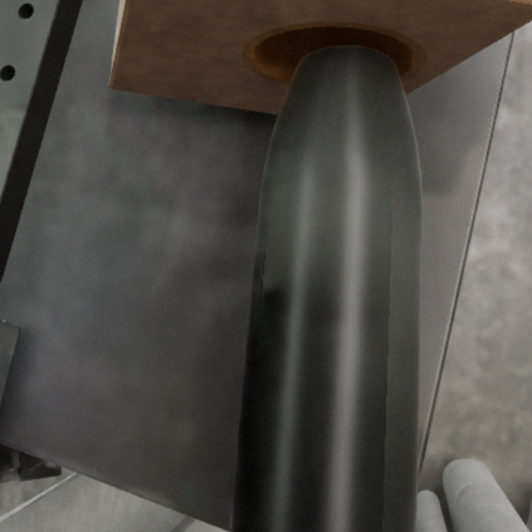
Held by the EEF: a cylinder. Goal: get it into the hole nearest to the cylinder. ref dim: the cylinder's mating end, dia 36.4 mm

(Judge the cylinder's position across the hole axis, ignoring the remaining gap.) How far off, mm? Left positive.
-3.9 mm
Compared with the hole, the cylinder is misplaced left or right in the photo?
Right
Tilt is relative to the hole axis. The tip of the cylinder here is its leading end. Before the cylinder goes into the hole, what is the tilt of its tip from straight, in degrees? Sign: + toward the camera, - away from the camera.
-4.2°
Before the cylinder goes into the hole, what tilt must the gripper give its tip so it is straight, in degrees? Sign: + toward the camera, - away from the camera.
+4.2°
